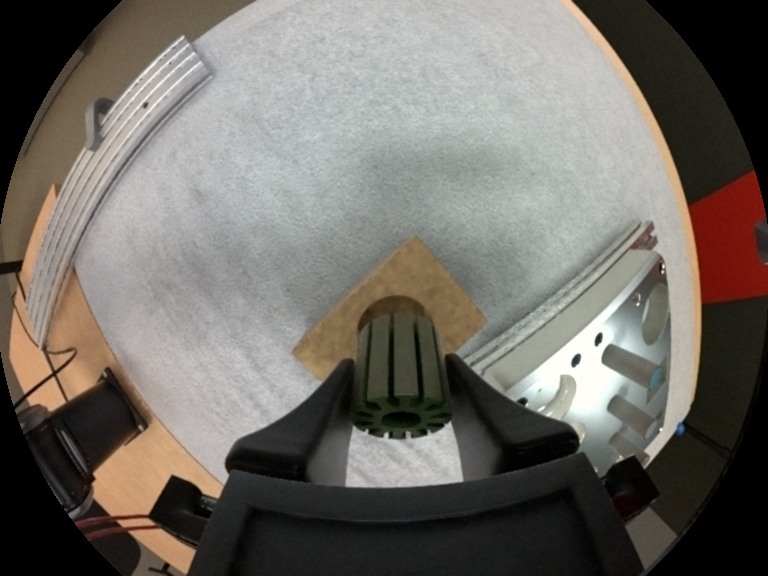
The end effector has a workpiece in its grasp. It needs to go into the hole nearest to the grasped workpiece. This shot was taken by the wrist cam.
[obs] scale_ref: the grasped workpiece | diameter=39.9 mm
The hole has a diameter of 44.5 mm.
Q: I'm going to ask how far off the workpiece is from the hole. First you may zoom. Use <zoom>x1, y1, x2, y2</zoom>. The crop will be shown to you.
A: <zoom>300, 270, 530, 500</zoom>
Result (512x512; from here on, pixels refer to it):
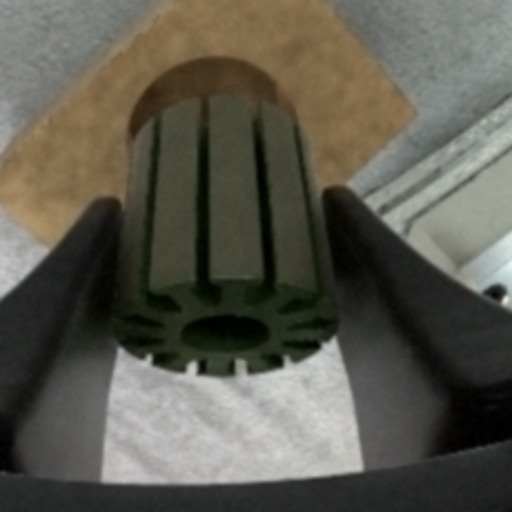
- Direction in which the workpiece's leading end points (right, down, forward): [0.02, -0.57, 0.82]
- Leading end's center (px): (221, 162)
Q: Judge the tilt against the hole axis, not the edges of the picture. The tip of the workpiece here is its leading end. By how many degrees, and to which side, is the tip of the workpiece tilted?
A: 13.1° to the right
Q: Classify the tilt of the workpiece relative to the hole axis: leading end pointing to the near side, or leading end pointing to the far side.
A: Near side
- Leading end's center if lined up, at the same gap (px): (224, 169)
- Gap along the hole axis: 19.1 mm
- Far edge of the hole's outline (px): (241, 217)
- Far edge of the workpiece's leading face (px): (248, 214)
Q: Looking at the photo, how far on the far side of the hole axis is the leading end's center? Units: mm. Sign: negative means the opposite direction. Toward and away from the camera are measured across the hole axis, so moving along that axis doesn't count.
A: -1.9
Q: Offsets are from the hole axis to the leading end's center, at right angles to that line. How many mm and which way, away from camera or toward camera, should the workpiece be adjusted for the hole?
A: 1.9 mm away from the camera.
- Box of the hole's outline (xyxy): [125, 56, 300, 222]
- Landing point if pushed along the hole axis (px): (212, 136)
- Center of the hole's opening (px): (214, 143)
